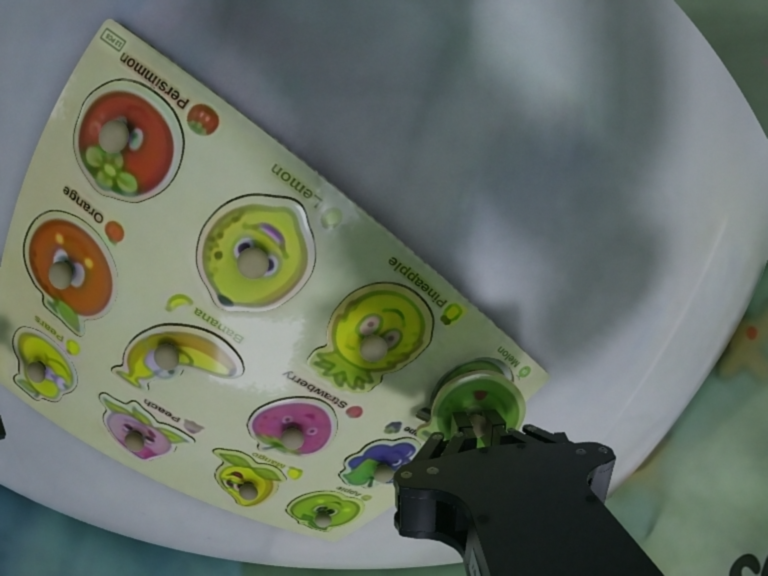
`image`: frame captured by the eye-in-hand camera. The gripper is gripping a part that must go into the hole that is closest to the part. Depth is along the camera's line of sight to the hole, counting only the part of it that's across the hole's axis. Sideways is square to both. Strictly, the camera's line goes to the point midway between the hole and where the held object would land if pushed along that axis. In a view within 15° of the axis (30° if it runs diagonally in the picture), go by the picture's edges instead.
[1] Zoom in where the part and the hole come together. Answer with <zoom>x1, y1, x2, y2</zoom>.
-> <zoom>390, 270, 590, 470</zoom>
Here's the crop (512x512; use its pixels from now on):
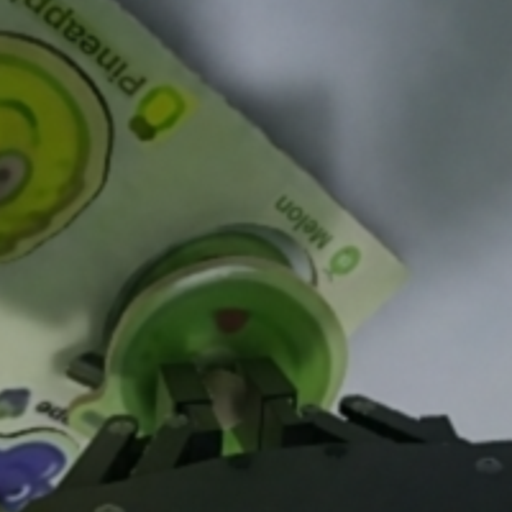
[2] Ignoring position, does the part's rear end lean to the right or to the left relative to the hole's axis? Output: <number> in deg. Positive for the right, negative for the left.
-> -4
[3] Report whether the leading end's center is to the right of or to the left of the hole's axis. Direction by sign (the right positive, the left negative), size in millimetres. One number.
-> -3.0
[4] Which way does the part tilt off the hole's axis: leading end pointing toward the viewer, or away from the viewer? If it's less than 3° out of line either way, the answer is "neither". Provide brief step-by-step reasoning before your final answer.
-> If it were straight, the part would be seen about 53° from end-on
It's seen about 37° from end-on
Its rear end leans 53 - 37 = 16° toward the viewer, so its leading end points away from the viewer
=> away
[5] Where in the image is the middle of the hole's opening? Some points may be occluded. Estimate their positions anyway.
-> (195, 336)
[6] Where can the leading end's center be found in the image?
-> (206, 387)
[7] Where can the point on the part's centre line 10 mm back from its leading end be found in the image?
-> (216, 413)
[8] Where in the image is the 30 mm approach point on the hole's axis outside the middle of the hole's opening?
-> (245, 430)
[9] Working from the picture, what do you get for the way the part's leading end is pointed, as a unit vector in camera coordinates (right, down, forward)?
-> [0.01, -0.23, 0.97]
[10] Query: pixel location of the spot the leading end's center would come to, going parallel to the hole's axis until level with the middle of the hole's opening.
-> (179, 334)
